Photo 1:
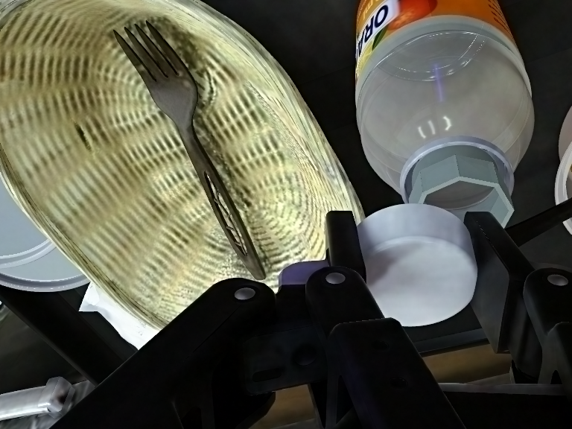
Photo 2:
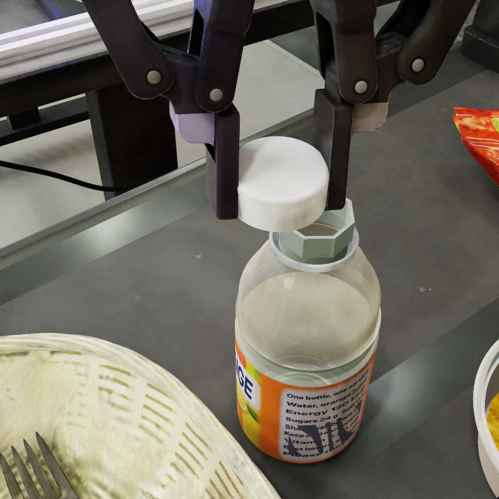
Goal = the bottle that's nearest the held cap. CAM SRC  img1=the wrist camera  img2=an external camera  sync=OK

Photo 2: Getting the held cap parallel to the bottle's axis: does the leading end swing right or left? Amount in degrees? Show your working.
Leading end at (277, 197)
10 mm back along its center line: (278, 175)
If it were straight, that would be at (278, 175)
The difference has a component of 0.3 px right
At about 2.98 px/mm, that's 0.3 / 2.98 = 0.1 mm
Its tail end leans asin(0.1 / 10) = 1° that way, so its leading end points left
=> 1° right
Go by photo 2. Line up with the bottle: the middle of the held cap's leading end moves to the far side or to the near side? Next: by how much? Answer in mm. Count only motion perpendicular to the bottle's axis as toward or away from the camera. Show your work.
Photo 2: leading end at (277, 197), bottle at (316, 211)
Photo 1: leading end at (408, 250), bottle at (462, 216)
Let g be the gap along the axis, d the offset away from photo 2's camera, and s the offset to the right in photo 2
s ≈ -14.4 mm
In photo 2 it looks 3.5 mm out along the axis: 0.72 g + 0.7 d + 0.03 s = 3.5
In photo 1 it looks 6.4 mm out along the axis: 0.67 g - 0.6 d + 0.44 s = 6.4
Solving: g = 12.5 mm, d = -7.3 mm
=> 7.3 mm to the far side
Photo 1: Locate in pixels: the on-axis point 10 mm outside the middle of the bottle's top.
(467, 239)
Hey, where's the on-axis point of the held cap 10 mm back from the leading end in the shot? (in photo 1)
(411, 276)
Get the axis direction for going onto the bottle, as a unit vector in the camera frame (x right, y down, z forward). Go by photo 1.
[0.08, -0.65, 0.75]
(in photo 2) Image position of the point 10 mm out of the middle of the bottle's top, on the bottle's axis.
(318, 191)
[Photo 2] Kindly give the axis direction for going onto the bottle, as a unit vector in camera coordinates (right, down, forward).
[-0.01, 0.67, 0.74]
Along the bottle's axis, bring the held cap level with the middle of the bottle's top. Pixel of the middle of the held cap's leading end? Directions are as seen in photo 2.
(275, 222)
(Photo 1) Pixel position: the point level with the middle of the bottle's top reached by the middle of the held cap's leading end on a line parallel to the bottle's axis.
(405, 220)
